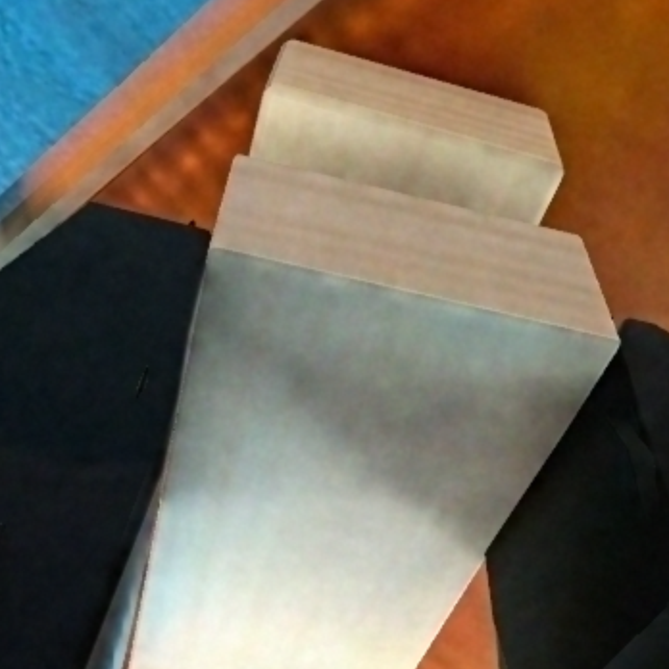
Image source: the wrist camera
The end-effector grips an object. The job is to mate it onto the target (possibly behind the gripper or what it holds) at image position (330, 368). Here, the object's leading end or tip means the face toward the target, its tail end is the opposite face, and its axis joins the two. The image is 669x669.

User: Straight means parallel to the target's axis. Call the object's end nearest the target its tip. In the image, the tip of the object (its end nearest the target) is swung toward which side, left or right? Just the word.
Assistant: left
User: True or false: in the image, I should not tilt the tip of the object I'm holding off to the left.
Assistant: True
